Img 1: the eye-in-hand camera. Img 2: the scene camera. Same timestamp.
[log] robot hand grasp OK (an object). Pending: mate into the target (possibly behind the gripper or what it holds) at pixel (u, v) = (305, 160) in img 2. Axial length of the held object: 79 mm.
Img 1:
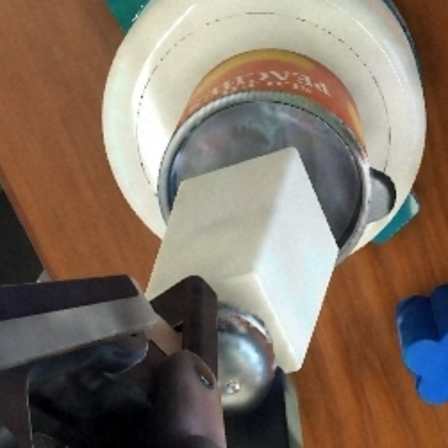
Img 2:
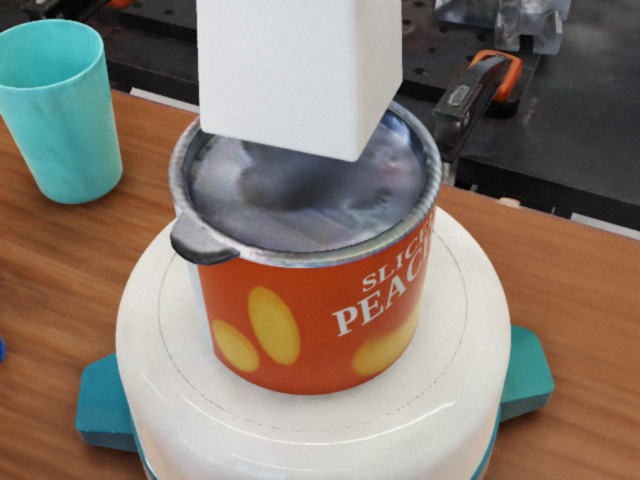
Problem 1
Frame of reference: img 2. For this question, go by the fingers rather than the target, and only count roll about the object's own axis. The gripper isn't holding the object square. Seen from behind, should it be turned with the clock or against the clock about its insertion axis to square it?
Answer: It should be turned against the clock.

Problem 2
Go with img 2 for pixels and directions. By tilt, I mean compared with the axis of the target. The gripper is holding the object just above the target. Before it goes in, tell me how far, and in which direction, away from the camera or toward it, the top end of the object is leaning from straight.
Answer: 6.8 degrees, away from the camera

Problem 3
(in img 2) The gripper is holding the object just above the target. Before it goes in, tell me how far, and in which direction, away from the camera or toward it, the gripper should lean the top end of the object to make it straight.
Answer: 6.8 degrees, toward the camera

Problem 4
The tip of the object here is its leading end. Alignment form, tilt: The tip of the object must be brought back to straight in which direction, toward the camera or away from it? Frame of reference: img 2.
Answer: The tip must be brought back 6.8° away from the camera.
